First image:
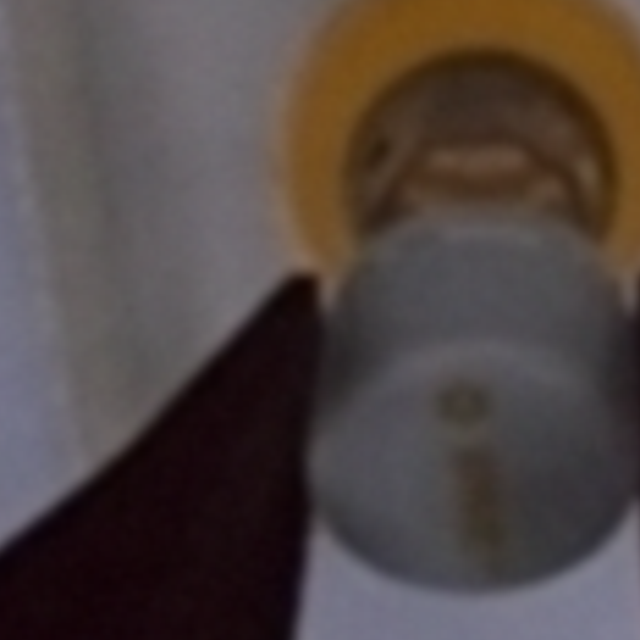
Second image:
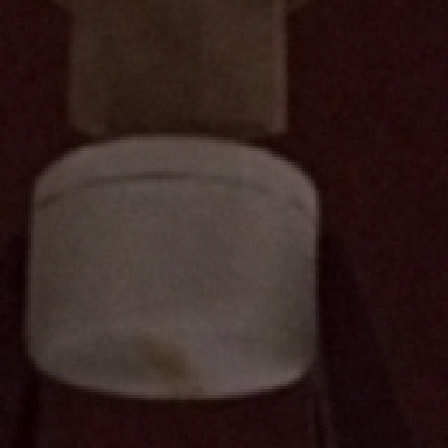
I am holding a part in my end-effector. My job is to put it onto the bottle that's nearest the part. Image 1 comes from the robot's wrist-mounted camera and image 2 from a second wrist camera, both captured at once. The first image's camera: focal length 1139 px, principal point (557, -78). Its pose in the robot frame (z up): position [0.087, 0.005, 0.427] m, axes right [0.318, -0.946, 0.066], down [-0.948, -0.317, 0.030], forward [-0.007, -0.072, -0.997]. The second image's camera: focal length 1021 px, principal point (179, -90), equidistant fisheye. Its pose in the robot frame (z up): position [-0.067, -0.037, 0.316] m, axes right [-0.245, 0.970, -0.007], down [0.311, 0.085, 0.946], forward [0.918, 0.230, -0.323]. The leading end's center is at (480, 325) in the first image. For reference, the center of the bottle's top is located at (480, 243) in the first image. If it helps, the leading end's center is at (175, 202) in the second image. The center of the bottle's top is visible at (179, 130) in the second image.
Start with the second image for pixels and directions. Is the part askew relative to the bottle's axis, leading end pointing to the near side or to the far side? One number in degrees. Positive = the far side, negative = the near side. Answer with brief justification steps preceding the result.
If it were straight, the part would be seen about 88° from end-on
It's seen about 65° from end-on
Its rear end leans 88 - 65 = 23° to the near side, so its leading end points to the far side
So: 23
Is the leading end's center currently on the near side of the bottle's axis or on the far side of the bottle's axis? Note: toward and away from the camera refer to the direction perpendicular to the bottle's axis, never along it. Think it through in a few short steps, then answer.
The second image: leading end at (175, 202), bottle at (179, 130)
The first image: leading end at (480, 325), bottle at (480, 243)
Let g be the gap along the axis, d the offset away from the second image's camera, and s the offset to the right in the second image
s ≈ -0.4 mm
In the second image it looks 8.1 mm out along the axis: 0.99 g + 0.11 d = 8.1
In the first image it looks 8.0 mm out along the axis: 0.3 g - 0.95 d - 0.07 s = 8.0
Solving: g = 8.8 mm, d = -5.6 mm
So: near side
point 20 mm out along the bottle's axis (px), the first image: (480, 310)
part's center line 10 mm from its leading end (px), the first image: (478, 402)
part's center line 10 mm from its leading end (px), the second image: (173, 285)
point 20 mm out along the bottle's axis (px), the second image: (178, 299)
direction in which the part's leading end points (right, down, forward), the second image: [0.02, -0.75, 0.66]
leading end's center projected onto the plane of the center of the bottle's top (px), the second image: (176, 124)
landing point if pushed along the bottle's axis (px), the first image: (480, 294)
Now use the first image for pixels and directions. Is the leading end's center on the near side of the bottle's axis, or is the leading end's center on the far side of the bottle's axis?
far side
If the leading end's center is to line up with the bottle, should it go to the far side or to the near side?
near side
